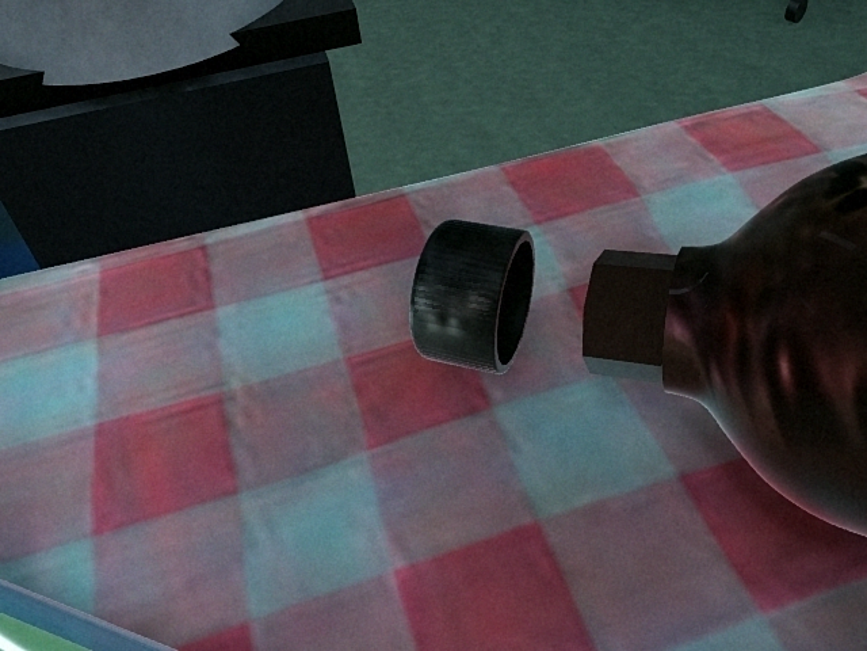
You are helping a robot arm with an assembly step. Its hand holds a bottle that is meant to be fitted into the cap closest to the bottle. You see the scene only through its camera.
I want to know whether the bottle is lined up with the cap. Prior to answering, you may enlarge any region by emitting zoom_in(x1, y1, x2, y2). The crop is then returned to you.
zoom_in(407, 0, 867, 460)
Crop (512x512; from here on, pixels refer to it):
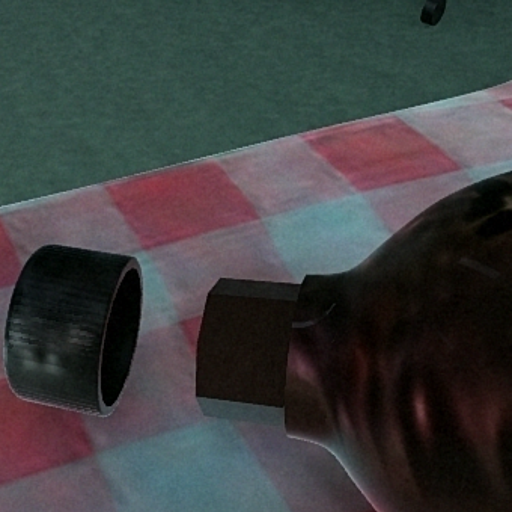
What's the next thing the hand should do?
Tilt the bottle's rear end 4° down in the image and 5° away from the camera, pivoting on its leading end. Move the bottle 1.2 mm down in the image and 0.9 mm away from the camera. Then slide it straight in.
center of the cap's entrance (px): [121, 337]
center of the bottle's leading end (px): [211, 346]
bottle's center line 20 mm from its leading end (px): [335, 359]
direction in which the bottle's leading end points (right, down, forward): [-0.91, -0.11, 0.40]
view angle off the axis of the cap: 77°
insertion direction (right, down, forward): [-0.93, -0.18, 0.31]
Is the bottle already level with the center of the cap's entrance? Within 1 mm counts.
no
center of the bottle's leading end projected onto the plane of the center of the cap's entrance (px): [121, 330]
